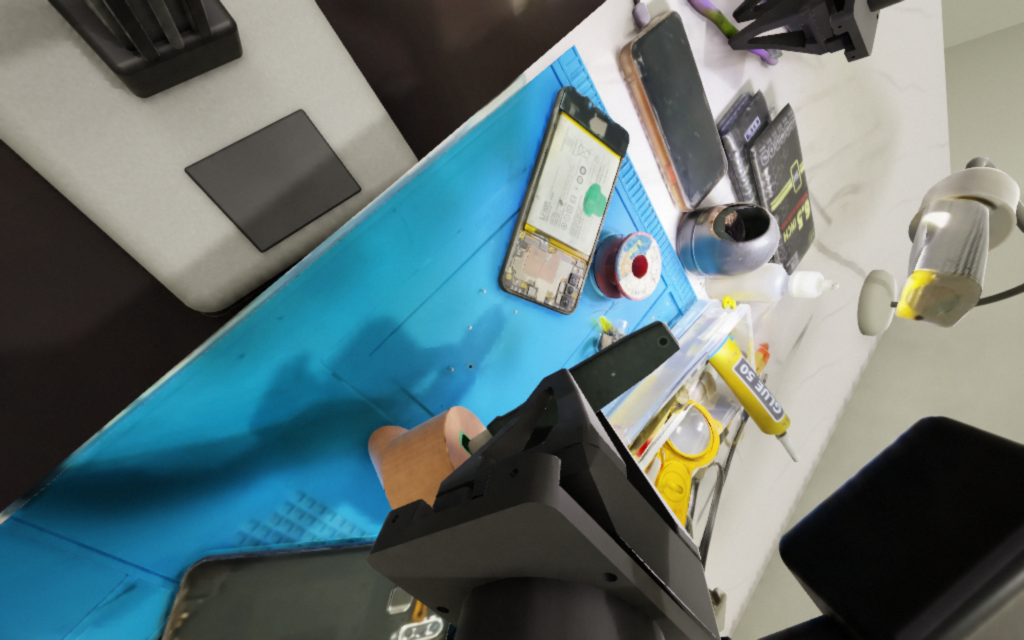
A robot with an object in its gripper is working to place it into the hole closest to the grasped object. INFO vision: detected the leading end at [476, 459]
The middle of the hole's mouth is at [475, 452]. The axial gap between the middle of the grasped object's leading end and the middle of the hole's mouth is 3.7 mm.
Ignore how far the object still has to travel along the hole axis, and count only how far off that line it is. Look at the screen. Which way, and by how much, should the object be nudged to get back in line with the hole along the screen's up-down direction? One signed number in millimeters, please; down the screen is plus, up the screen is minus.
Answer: -3.3 mm

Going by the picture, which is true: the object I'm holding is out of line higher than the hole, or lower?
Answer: lower

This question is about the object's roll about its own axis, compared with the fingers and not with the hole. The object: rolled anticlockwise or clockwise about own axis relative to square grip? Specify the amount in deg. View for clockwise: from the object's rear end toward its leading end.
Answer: clockwise, 16°

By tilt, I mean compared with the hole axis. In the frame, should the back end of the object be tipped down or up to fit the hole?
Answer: down

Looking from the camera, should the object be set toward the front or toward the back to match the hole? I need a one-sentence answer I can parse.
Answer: It should be set toward the back.

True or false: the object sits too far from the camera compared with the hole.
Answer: False

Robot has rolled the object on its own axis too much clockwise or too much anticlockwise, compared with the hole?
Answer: clockwise

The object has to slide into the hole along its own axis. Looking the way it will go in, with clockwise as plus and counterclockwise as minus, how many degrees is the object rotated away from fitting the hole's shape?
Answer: +22°

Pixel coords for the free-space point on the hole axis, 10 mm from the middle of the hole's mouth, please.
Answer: [490, 445]

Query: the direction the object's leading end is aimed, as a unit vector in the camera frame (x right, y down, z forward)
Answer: [-0.80, 0.57, 0.19]

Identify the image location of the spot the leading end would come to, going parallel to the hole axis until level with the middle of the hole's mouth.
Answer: [470, 462]

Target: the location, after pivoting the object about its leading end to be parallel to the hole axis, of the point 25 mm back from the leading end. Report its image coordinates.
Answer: [515, 440]
